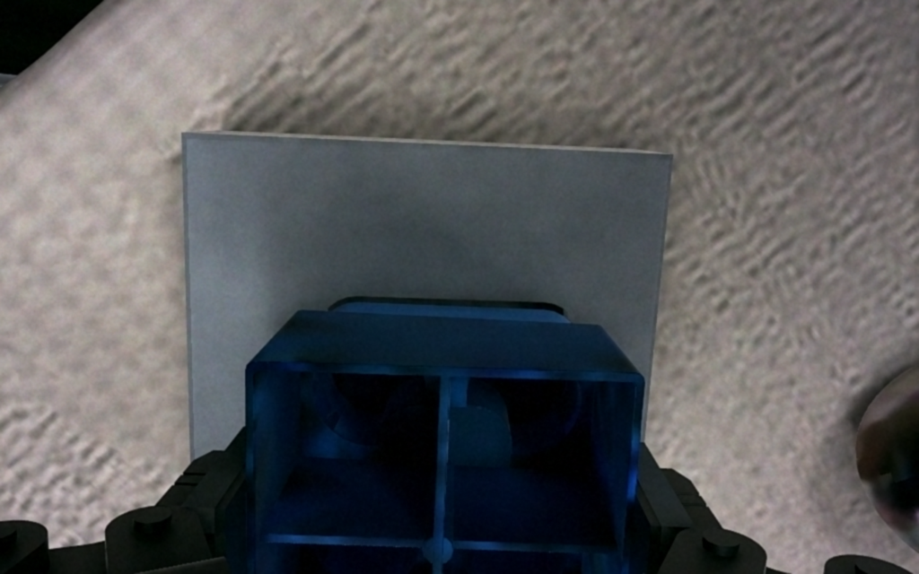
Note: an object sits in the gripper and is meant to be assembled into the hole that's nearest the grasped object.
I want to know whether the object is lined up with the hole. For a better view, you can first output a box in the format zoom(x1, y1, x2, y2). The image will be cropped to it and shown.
zoom(190, 144, 620, 574)
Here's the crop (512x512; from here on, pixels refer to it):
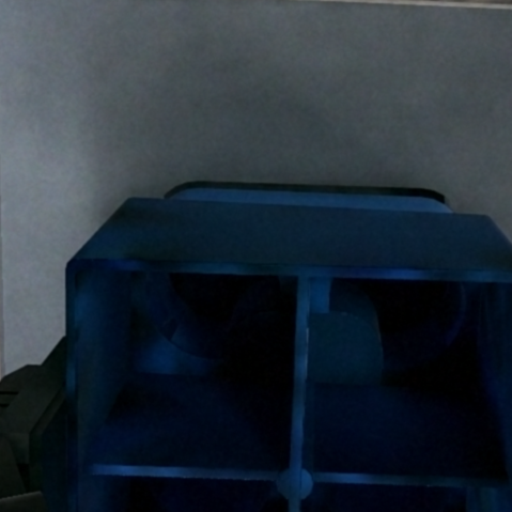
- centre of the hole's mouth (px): x=304, y=334
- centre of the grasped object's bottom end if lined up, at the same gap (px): x=304, y=342
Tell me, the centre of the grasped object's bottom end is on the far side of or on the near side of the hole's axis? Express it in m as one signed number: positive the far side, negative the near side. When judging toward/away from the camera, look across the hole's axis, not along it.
0.0004
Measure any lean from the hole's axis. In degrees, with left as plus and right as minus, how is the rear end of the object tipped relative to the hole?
+3°
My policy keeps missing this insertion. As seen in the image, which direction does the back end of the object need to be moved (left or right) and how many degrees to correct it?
Right, 3 degrees
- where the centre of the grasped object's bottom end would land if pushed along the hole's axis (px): x=303, y=336
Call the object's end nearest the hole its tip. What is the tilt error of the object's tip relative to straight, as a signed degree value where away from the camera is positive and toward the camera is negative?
+3°
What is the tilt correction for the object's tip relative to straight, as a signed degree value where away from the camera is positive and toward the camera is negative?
-3°
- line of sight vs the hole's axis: 22 deg
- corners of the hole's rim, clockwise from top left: x=153, y=179, x=465, y=189, x=442, y=477, x=150, y=473
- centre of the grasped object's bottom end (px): x=304, y=344
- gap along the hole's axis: 0.0039 m
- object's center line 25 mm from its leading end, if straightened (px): x=309, y=401
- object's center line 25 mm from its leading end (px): x=300, y=395
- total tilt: 4 deg
